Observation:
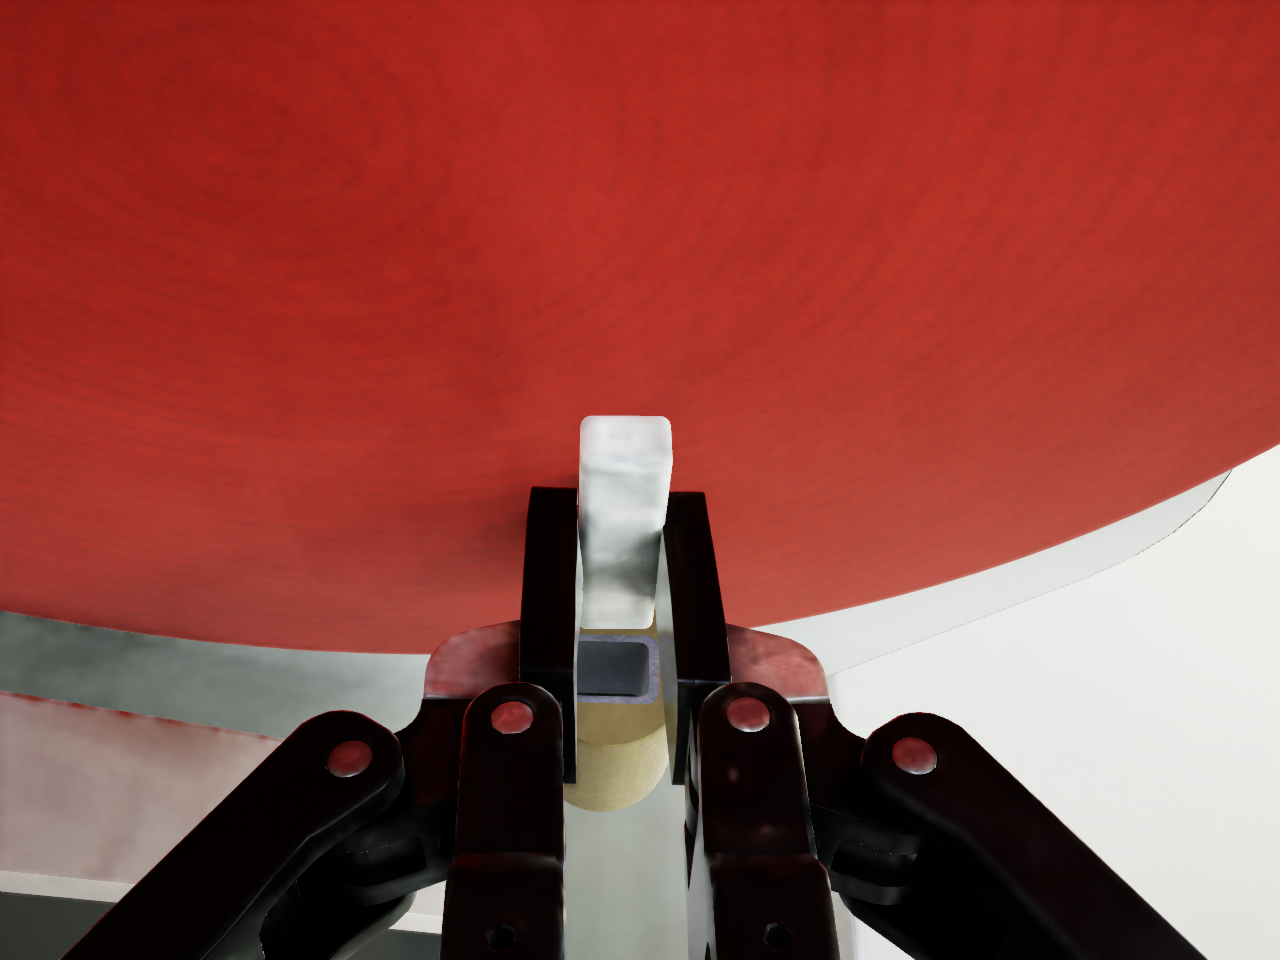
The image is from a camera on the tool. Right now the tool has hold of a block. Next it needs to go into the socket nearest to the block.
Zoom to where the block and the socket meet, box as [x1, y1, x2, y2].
[460, 430, 820, 790]
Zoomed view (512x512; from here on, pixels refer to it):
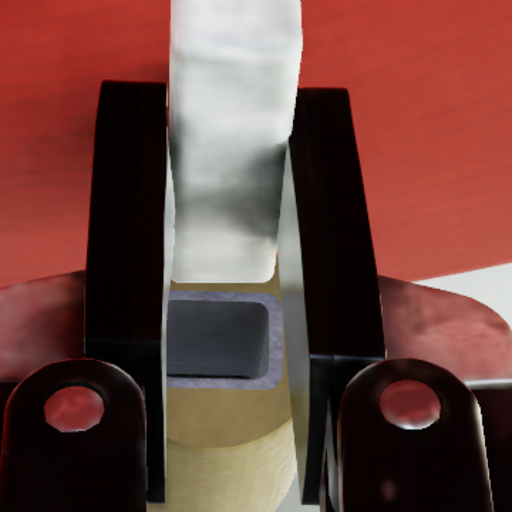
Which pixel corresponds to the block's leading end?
(220, 254)
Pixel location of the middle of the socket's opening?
(213, 339)
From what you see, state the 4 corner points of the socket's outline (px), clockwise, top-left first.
(158, 299), (269, 302), (268, 379), (156, 377)
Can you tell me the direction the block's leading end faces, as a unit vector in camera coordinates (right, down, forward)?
[-0.05, 0.55, 0.83]
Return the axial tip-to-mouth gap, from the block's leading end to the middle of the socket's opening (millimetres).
19 mm
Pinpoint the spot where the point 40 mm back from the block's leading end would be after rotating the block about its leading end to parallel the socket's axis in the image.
(237, 86)
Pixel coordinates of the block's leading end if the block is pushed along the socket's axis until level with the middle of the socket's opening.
(213, 314)
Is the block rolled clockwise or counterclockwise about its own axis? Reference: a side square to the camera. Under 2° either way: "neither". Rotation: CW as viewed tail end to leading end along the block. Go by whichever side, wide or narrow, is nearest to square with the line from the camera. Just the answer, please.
Counterclockwise
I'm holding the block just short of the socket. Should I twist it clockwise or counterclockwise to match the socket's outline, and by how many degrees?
Clockwise, 1.8 degrees.
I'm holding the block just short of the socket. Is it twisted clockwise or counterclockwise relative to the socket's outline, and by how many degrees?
Counterclockwise, 1.8 degrees.
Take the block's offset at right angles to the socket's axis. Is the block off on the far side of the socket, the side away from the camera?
Yes
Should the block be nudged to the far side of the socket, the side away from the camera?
No
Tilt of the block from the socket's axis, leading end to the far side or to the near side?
Near side
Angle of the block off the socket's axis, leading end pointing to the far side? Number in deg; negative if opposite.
-4.6
